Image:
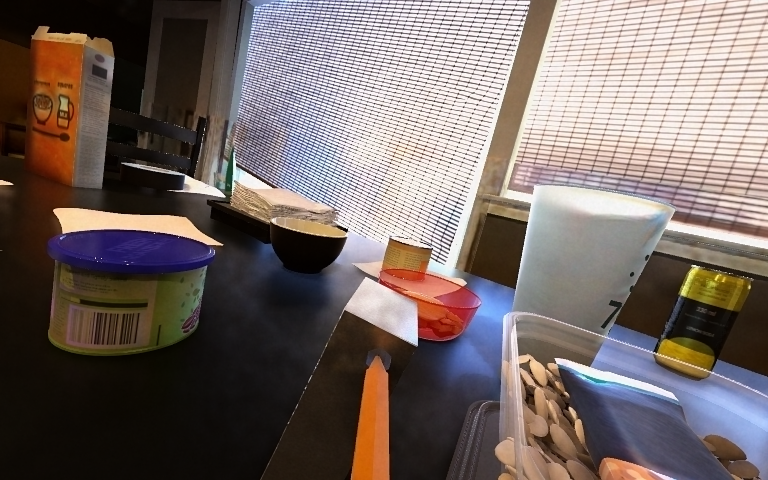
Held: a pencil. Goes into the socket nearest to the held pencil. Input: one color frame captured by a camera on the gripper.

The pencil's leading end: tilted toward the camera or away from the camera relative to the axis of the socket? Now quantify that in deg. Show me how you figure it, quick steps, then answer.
If it were straight, the pencil would be seen about 29° from end-on
It's seen about 25° from end-on
Its rear end leans 29 - 25 = 4° toward the camera, so its leading end points away from the camera
Answer: away, 4 deg
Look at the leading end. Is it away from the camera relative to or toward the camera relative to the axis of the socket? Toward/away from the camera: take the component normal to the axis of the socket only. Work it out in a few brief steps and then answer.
Leading end at (377,354), socket at (378,360)
Gap along the axis ≈ 0.7 mm
Pushed straight in, it lands at (377,353)
Its miss has a component of 6.0 px toward the camera
Scale that way ≈ 2.51 px/mm
Offset = 6.0 / 2.51 = 2.4 mm
Answer: toward
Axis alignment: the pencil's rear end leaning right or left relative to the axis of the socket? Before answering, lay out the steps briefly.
Leading end at (377,354)
30 mm back along its center line: (374,405)
If it were straight, that would be at (363,410)
The difference has a component of 9.4 px right
At about 3.74 px/mm, that's 9.4 / 3.74 = 2.5 mm
Its rear end leans asin(2.5 / 30) = 5° that way, so its leading end points left
Answer: right
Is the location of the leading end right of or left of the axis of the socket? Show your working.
Leading end at (377,354), socket at (378,360)
Gap along the axis ≈ 0.7 mm
Pushed straight in, it lands at (377,353)
Its miss has a component of 2.3 px left
Scale that way ≈ 2.7 px/mm
Offset = 2.3 / 2.7 = 0.9 mm
Answer: left
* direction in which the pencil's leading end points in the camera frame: [0.01, -0.07, 1.00]
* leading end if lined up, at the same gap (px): (378,361)
